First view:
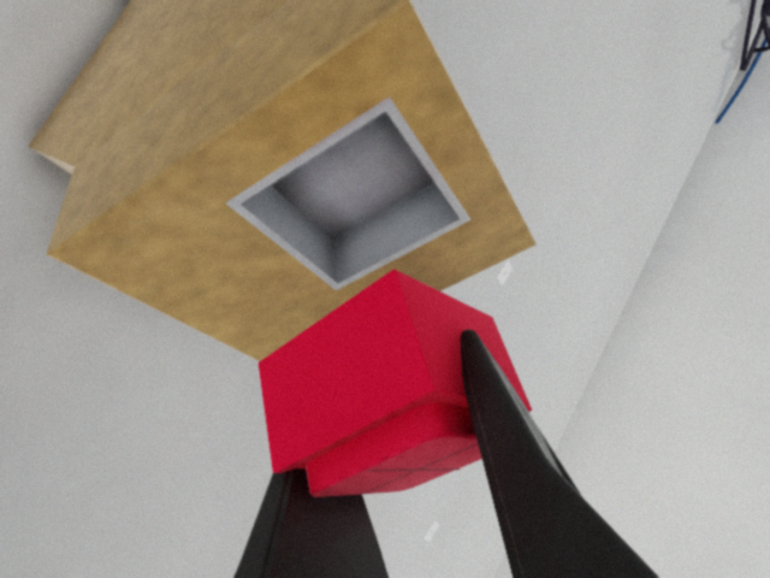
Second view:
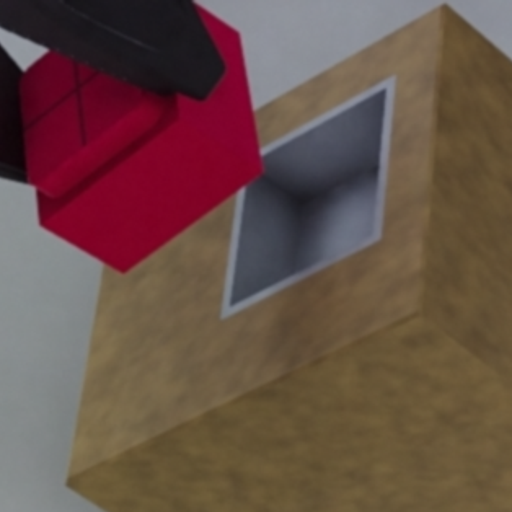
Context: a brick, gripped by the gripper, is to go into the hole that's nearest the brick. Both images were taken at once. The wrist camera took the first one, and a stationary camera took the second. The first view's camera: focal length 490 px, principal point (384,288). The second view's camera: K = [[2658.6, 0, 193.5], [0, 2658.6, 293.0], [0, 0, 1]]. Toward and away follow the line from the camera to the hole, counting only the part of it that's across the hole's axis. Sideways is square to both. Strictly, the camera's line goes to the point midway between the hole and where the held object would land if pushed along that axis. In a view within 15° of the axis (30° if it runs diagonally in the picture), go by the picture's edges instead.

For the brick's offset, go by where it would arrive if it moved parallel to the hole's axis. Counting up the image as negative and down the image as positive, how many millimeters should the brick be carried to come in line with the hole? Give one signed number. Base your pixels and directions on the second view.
-7 mm
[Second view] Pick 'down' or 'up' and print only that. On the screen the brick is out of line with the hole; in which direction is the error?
down
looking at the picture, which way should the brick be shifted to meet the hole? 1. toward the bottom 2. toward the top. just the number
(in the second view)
2
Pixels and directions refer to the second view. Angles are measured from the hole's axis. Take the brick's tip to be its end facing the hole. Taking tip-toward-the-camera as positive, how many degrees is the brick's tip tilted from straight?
-6.3 degrees
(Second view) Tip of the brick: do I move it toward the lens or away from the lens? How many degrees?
Toward the lens, 6.3°
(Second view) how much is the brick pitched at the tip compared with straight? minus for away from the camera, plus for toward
-6.3°
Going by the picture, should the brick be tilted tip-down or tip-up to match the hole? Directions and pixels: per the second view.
tip-down
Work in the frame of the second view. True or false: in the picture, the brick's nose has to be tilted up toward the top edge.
False
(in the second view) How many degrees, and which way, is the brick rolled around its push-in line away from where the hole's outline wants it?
10.4° counterclockwise.
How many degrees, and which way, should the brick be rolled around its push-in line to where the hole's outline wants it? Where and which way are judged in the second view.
10.4° clockwise.
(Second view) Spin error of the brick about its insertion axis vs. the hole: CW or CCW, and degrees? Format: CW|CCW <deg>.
CCW 10.4
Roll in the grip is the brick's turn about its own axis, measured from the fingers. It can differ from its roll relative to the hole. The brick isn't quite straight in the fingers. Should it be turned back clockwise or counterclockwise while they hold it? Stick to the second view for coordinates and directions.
It should be turned back clockwise, 9.9 degrees.
